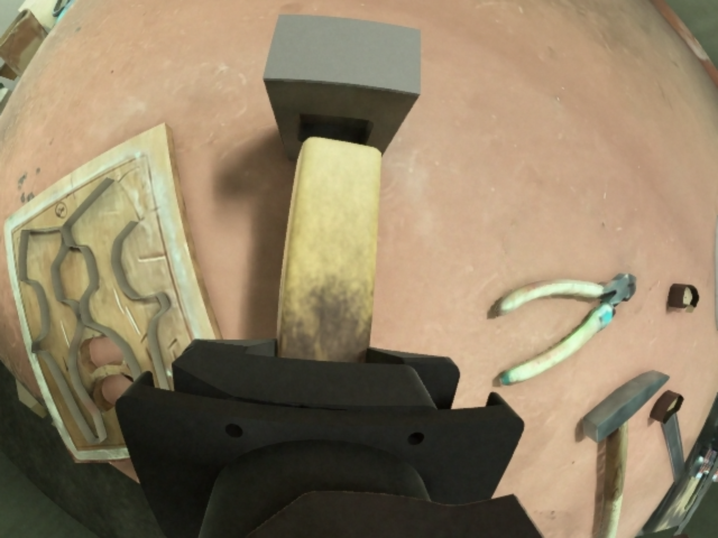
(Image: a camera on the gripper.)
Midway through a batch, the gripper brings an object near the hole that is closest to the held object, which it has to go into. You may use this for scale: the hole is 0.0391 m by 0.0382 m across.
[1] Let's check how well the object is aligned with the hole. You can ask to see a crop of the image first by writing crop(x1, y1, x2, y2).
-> crop(210, 80, 550, 420)
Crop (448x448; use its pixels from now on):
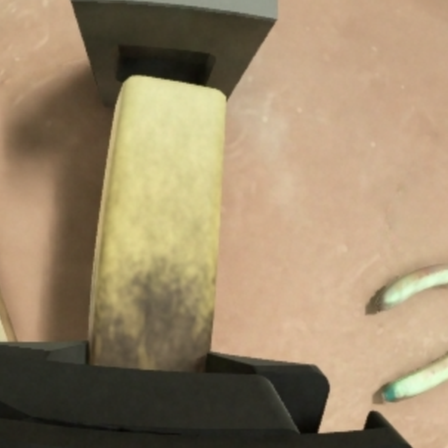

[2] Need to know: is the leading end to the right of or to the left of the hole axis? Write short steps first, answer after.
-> Leading end at (167,96), hole at (161,69)
Gap along the axis ≈ 11.6 mm
Pushed straight in, it lands at (170,69)
Its miss has a component of 8.8 px right
Scale that way ≈ 2.58 px/mm
Offset = 8.8 / 2.58 = 3.4 mm
Answer: right

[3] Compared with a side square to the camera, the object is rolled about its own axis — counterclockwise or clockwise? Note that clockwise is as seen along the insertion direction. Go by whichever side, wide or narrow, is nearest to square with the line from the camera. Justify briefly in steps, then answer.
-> Across its leading end, its midline runs from (121,89) to (212,104)
Square to the camera, that would run from (121,92) to (214,101)
So it's rolled about 10° clockwise
Answer: clockwise

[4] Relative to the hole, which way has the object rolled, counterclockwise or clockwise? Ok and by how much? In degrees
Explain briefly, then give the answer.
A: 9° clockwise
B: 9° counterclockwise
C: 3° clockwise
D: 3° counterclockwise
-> Across its leading end, its midline runs from (121,89) to (212,104)
Matched to the hole, that would run from (121,92) to (213,102)
So it's rolled about 9° clockwise
Answer: A

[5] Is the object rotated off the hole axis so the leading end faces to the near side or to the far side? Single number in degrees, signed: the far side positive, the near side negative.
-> 1

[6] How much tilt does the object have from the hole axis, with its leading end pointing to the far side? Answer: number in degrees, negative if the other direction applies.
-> 1
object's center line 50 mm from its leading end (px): (154,226)
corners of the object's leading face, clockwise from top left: (127,71), (228,89), (199,117), (117,104)
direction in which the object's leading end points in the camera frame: [0.09, -1.00, 0.00]
